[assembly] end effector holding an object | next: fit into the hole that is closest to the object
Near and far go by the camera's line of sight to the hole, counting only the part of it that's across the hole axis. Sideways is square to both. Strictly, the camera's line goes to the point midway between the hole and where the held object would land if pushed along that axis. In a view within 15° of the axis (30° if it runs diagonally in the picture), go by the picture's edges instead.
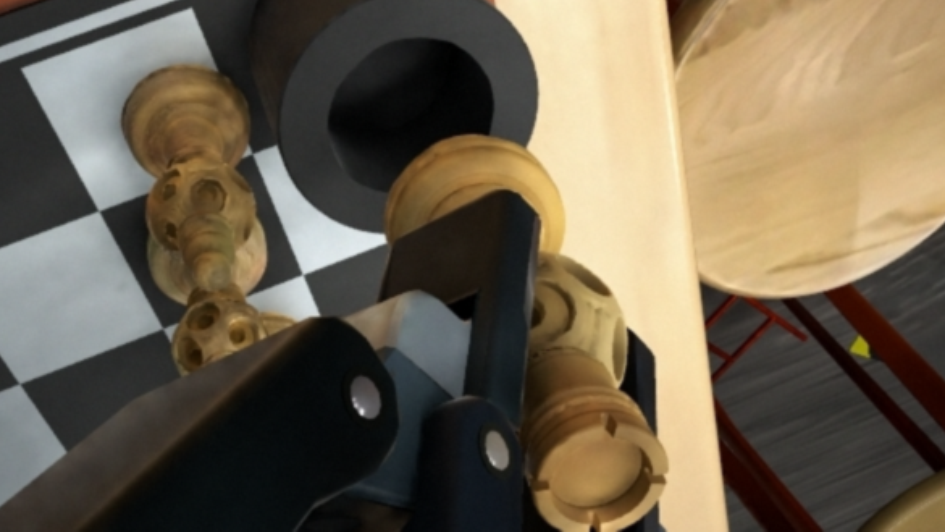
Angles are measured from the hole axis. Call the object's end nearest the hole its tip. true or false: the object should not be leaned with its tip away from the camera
true
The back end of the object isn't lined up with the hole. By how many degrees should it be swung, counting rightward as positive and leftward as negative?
+2°
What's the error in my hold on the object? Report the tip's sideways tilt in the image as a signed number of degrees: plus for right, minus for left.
2°
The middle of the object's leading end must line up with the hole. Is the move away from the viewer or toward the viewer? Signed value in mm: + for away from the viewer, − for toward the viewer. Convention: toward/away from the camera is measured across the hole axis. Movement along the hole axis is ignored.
-2.7
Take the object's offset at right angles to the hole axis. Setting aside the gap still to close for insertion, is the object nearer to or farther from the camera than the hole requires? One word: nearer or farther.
farther
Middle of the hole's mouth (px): x=412, y=119
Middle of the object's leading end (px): x=469, y=215
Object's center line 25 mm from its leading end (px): x=500, y=277
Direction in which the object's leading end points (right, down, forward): [-0.17, -0.41, 0.90]
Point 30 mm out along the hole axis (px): x=456, y=190
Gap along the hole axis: 35.0 mm
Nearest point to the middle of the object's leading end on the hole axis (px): x=464, y=203
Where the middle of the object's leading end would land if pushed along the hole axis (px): x=417, y=130
